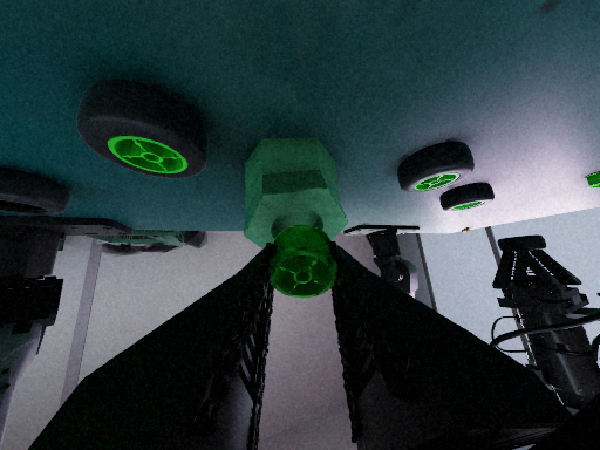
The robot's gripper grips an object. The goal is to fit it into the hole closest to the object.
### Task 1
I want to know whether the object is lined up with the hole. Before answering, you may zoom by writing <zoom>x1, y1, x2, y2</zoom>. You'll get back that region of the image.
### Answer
<zoom>230, 160, 400, 330</zoom>
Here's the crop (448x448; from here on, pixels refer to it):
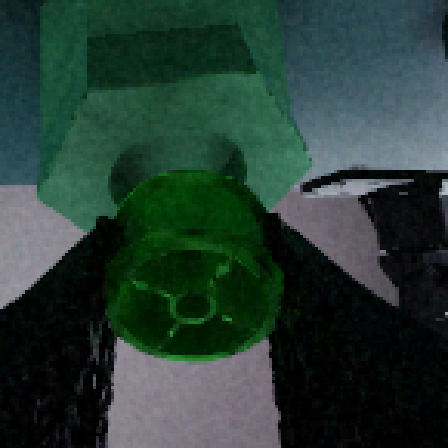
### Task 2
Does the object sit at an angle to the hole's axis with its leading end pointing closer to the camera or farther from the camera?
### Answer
farther
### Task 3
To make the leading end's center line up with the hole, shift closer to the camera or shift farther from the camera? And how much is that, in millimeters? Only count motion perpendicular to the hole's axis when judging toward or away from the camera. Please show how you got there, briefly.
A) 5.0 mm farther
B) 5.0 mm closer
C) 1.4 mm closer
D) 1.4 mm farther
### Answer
Leading end at x=191, y=232, hole at x=179, y=182
Gap along the axis ≈ 19.9 mm
Pushed straight in, it lands at x=179, y=168
Its miss has a component of 13.5 px closer to the camera
Scale that way ≈ 2.69 px/mm
Offset = 13.5 / 2.69 = 5.0 mm
=> A
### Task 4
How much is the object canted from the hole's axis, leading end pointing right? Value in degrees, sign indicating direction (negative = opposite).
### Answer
6
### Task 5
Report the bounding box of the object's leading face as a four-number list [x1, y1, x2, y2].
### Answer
[114, 165, 269, 288]
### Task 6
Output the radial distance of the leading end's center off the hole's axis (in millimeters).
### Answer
5.1 mm
